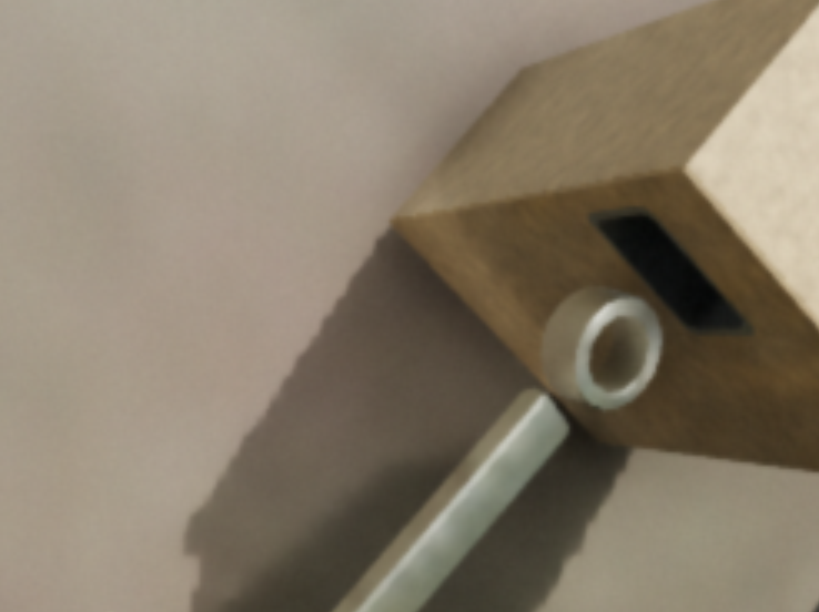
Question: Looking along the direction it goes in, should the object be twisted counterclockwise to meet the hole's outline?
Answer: Yes.
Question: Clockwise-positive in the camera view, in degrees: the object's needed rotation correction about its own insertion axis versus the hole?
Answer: -18°
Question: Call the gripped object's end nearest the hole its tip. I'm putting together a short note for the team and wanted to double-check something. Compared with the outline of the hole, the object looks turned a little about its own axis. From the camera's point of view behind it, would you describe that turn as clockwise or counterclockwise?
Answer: Clockwise
